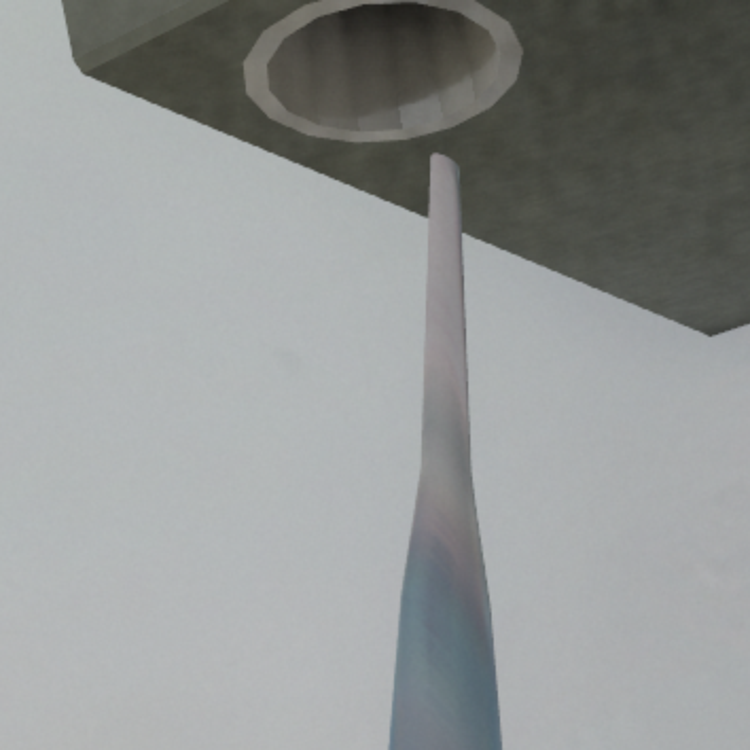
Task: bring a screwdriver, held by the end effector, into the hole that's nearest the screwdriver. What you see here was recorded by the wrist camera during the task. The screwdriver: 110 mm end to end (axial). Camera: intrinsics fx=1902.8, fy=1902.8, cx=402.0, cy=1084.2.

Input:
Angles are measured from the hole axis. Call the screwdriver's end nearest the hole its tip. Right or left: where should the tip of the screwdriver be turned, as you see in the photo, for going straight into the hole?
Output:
left
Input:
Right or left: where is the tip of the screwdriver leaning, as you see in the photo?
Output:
right
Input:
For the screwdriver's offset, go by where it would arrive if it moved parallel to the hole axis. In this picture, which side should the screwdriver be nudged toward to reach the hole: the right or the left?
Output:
It should be nudged toward the left.
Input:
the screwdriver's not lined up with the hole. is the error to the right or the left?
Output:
to the right
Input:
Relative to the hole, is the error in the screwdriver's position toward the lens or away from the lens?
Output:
Away from the lens
